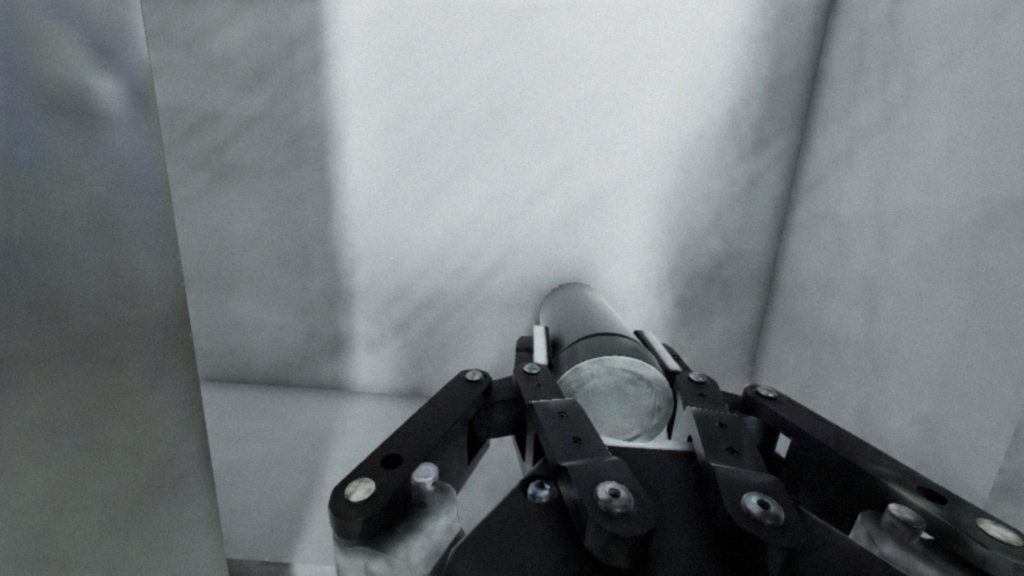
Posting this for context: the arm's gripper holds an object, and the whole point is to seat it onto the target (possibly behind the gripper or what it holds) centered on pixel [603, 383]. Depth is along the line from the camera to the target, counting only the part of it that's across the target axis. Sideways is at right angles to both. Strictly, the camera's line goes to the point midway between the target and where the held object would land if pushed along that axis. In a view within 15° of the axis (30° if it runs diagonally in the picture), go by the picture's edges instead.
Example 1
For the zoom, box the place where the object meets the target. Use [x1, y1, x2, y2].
[490, 290, 700, 500]
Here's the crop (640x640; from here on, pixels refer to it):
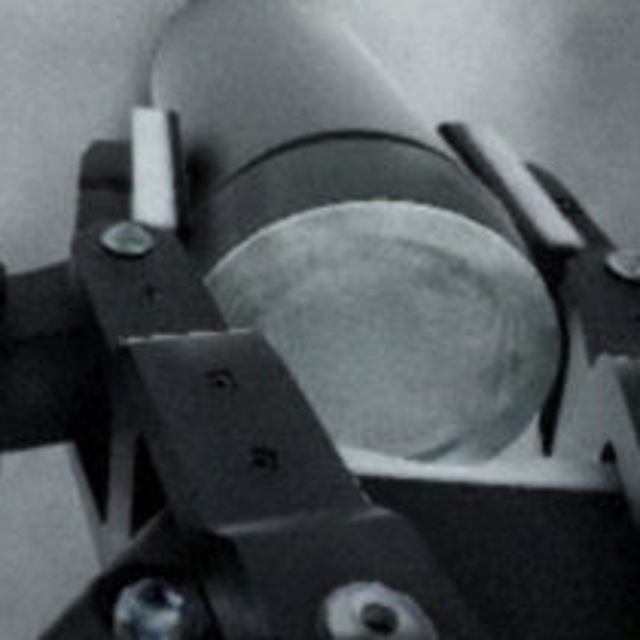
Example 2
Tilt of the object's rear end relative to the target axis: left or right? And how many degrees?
6° left
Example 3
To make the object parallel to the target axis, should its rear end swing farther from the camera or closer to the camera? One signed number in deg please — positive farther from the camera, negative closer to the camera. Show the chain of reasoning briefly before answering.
Leading end at [345, 287]
10 mm back along its center line: [360, 344]
If it were straight, that would be at [364, 330]
The difference has a component of 12.8 px farther from the camera
At about 8.23 px/mm, that's 12.8 / 8.23 = 1.6 mm
Its rear end leans asin(1.6 / 10) = 9° that way, so its leading end points closer to the camera
Answer: -9
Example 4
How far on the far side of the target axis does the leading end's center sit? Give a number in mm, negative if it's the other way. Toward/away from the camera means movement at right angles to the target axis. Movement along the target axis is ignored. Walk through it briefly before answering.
Leading end at [345, 287], target at [345, 284]
Gap along the axis ≈ 4.8 mm
Pushed straight on, it lands at [337, 268]
Its miss has a component of 17.5 px closer to the camera
Scale that way ≈ 7.48 px/mm
Offset = 17.5 / 7.48 = 2.3 mm
Answer: -2.3
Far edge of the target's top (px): [403, 421]
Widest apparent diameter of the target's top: 333 px
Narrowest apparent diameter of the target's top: 298 px
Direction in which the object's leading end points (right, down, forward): [0.06, -0.40, 0.92]
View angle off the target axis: 29°
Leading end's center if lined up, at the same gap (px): [353, 303]
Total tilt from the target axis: 11°
